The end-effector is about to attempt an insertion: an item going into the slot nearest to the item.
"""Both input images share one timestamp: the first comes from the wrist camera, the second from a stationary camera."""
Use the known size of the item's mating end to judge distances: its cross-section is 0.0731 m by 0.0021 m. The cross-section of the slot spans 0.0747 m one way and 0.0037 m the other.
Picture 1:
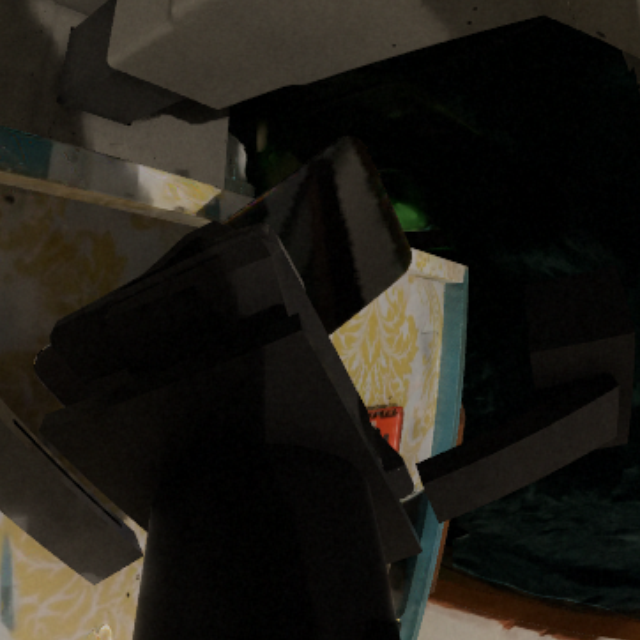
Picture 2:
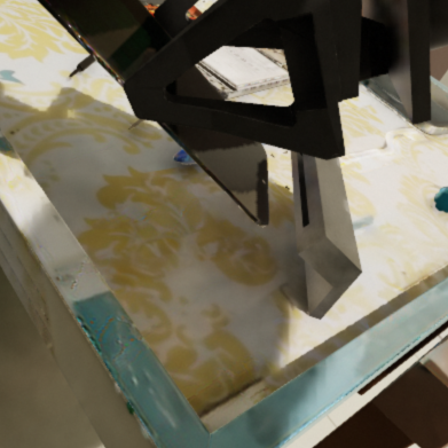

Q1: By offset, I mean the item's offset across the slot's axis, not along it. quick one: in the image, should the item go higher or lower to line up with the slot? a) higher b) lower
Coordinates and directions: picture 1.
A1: b
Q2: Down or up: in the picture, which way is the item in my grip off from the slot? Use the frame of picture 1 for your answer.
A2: up
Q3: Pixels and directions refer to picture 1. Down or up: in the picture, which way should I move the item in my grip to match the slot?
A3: down
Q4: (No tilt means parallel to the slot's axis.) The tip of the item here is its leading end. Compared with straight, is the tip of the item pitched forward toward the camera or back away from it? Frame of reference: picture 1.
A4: The tip is pitched back away from the camera.
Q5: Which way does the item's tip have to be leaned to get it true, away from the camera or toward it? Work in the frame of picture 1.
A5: Toward
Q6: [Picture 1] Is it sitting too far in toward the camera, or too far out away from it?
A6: Too far out away from it
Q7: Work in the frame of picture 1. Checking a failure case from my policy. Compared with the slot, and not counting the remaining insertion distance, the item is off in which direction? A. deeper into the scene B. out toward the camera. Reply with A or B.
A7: A
